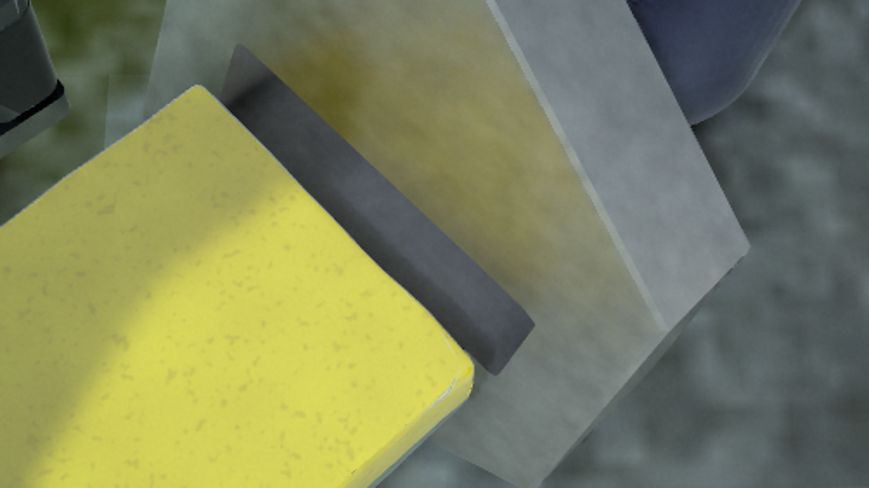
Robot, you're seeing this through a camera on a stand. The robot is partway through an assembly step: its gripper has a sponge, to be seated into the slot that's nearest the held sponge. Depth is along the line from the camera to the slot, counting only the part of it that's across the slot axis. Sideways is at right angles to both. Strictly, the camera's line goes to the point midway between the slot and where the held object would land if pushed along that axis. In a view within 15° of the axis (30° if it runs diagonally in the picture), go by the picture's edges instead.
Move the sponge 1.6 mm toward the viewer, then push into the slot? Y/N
No. Swing the sponge's rear end 2.1° toward the top of the picture and 17.2° toward the viewer, pivoting on its leading end. Twist it 3.9° clockwise, as seen from its rear end. Then make that move, and guide it straight in.
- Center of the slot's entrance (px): [366, 209]
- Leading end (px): [336, 236]
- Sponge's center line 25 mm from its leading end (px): [223, 328]
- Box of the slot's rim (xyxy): [215, 38, 538, 380]
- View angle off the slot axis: 56.2°
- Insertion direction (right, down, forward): [0.63, -0.49, 0.60]
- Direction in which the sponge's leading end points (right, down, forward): [0.72, -0.60, 0.34]
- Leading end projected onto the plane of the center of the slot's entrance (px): [364, 214]
